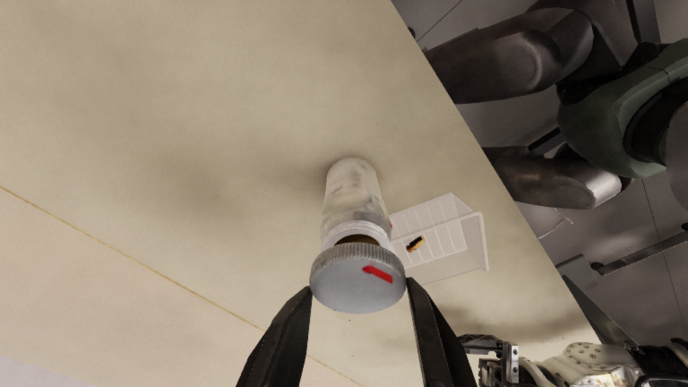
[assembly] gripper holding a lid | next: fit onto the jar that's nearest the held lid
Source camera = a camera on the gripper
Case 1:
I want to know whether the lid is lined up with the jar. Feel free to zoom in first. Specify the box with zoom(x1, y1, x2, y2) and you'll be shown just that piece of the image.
zoom(280, 180, 420, 320)
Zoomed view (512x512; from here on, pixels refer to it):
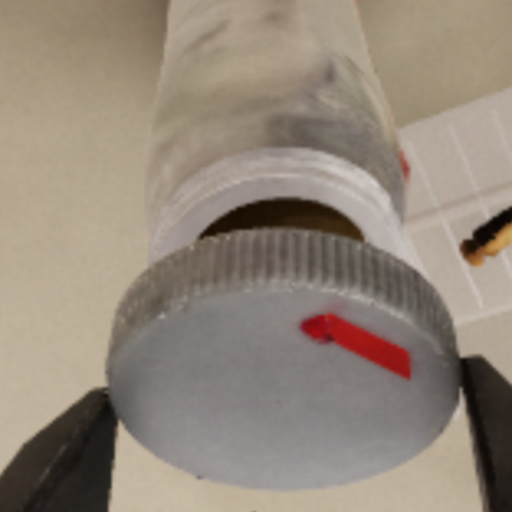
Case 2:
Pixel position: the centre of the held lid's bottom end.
(281, 345)
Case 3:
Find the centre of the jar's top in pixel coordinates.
(277, 277)
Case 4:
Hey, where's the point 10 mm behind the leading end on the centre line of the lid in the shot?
(281, 406)
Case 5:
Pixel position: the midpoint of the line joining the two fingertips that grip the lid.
(284, 374)
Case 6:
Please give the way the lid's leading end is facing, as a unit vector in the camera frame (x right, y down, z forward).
[0.04, -0.57, 0.82]
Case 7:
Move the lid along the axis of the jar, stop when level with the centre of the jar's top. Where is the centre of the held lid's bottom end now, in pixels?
(275, 252)
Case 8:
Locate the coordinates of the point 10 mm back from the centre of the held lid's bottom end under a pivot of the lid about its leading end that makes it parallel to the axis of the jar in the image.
(284, 402)
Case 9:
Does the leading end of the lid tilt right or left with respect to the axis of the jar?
Right
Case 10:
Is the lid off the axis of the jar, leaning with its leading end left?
No
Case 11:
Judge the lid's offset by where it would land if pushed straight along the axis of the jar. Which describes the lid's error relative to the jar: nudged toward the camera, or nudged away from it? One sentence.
It's nudged toward the camera.
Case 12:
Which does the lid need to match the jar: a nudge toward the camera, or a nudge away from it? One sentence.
It needs a nudge away from the camera.
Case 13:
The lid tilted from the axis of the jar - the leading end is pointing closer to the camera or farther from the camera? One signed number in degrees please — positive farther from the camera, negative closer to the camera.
-5
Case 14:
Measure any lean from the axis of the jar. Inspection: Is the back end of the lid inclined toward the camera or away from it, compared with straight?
The back end is inclined 5° away from the camera.
